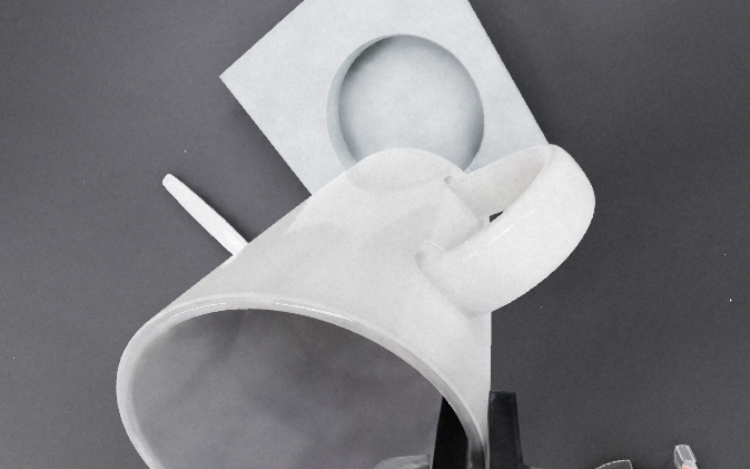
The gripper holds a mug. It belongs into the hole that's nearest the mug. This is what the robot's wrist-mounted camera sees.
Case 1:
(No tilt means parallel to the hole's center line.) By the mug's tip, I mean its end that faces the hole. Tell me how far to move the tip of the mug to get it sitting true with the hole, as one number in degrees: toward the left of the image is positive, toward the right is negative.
3°
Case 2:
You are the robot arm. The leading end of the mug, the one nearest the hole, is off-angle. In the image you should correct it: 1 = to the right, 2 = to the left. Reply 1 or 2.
2
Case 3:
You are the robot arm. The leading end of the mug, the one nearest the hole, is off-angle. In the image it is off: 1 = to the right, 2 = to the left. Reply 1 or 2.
1
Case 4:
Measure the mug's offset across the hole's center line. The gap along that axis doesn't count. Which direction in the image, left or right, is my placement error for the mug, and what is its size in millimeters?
Right, 7 mm
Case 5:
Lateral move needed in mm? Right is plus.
-7 mm
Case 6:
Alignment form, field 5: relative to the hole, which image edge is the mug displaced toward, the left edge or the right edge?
Right edge
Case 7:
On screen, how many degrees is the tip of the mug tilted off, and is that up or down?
5°, up
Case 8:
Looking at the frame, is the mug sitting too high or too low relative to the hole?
Too low
